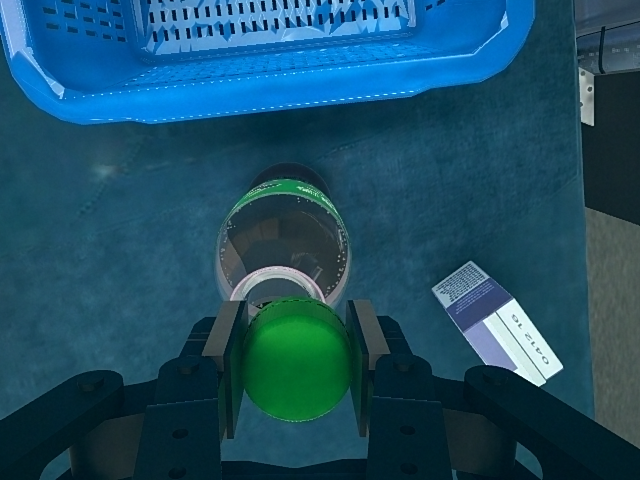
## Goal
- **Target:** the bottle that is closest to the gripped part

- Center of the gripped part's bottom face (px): (296, 346)
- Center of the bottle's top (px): (275, 334)
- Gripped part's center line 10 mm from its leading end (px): (296, 360)
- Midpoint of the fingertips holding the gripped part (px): (297, 339)
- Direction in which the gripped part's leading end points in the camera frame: [-0.05, -0.19, 0.98]

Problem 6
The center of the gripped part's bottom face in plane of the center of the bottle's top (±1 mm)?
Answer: No
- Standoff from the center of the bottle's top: 0.0085 m
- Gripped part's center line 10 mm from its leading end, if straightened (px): (296, 362)

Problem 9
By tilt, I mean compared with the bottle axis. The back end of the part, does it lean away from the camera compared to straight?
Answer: No

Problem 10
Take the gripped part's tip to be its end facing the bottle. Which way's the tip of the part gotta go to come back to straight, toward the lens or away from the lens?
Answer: Toward

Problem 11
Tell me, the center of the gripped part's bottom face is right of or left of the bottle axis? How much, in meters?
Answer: 0.0066 m right

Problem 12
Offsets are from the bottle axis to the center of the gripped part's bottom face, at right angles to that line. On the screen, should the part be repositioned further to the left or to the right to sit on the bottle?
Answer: It should be repositioned further to the left.
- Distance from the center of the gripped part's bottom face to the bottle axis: 0.0066 m
